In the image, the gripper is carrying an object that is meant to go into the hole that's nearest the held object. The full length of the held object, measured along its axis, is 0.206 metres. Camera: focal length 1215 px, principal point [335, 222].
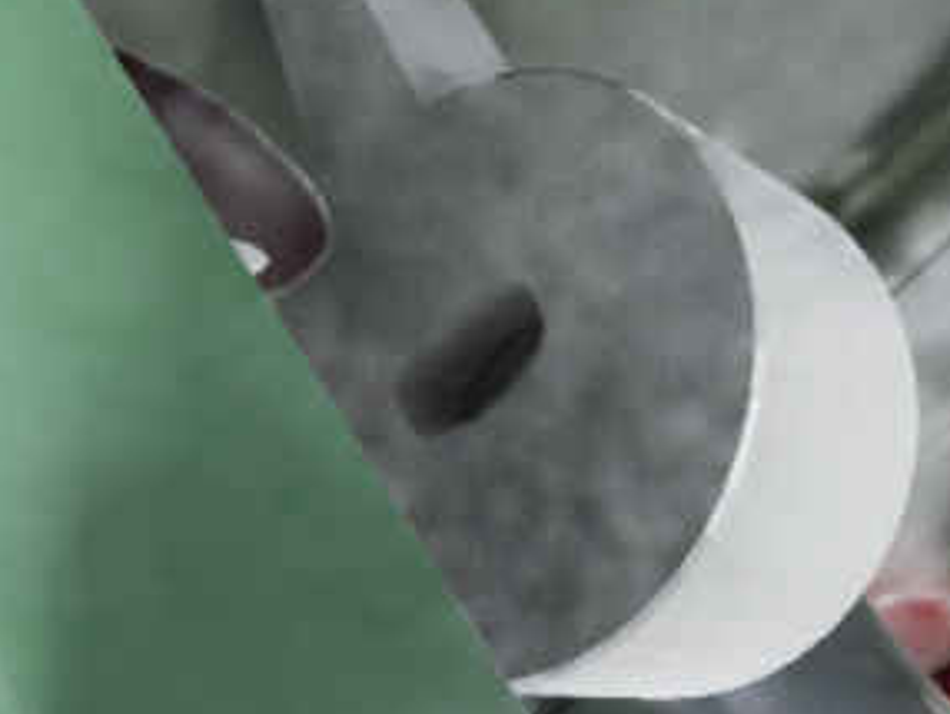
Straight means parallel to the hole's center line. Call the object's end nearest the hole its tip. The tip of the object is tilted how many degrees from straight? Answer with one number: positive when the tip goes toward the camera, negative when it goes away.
+4.5°
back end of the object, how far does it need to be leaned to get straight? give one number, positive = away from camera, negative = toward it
-4.5°
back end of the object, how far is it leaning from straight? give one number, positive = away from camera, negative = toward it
+4.5°
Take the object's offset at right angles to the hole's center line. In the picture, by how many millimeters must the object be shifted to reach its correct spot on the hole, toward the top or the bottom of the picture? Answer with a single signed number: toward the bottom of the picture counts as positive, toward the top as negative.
+4.3 mm
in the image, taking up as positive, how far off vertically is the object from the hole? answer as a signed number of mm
+4.3 mm
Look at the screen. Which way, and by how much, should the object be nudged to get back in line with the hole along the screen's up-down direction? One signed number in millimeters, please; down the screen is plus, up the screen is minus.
+4.3 mm
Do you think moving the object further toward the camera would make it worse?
No
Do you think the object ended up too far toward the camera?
No
